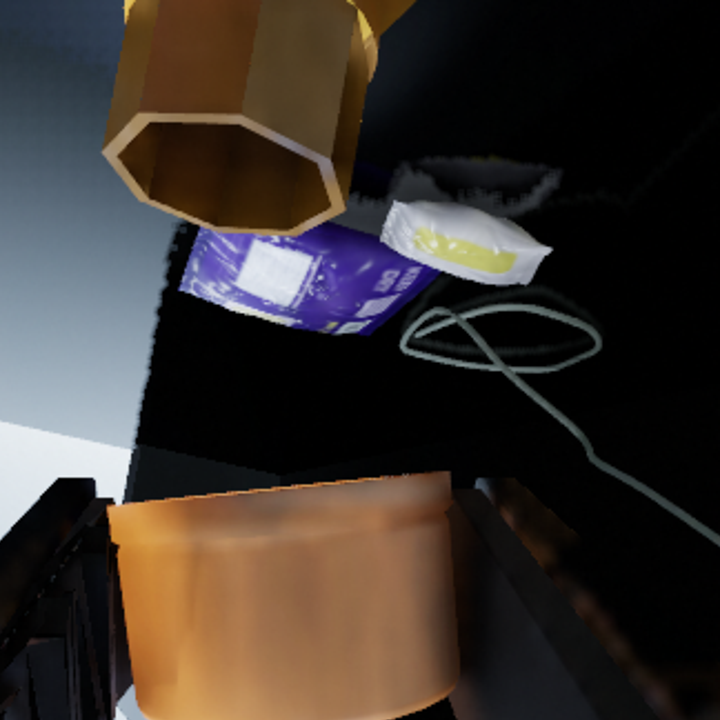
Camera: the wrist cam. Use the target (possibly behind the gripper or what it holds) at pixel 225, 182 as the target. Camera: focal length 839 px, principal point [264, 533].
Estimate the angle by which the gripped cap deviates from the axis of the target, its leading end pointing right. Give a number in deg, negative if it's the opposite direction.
-16.3
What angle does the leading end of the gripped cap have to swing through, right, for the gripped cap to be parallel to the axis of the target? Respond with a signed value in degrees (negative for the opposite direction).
16.3
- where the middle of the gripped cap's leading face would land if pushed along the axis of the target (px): [334, 162]
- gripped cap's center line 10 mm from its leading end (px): [288, 596]
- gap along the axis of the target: 31.4 mm
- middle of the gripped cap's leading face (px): [277, 488]
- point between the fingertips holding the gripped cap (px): [285, 575]
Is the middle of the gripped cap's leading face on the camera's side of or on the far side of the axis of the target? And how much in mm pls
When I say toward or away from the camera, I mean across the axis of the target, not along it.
8.6 mm to the camera's side
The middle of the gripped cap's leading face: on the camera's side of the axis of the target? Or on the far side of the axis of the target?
camera's side
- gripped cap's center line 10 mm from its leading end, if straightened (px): [258, 596]
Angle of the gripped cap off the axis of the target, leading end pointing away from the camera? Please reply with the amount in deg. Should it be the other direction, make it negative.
-6.0
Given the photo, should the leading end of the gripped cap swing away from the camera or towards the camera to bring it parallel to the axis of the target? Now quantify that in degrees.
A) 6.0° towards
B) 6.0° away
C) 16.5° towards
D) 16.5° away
B
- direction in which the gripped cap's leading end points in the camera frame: [-0.10, -0.99, -0.06]
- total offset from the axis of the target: 13.4 mm
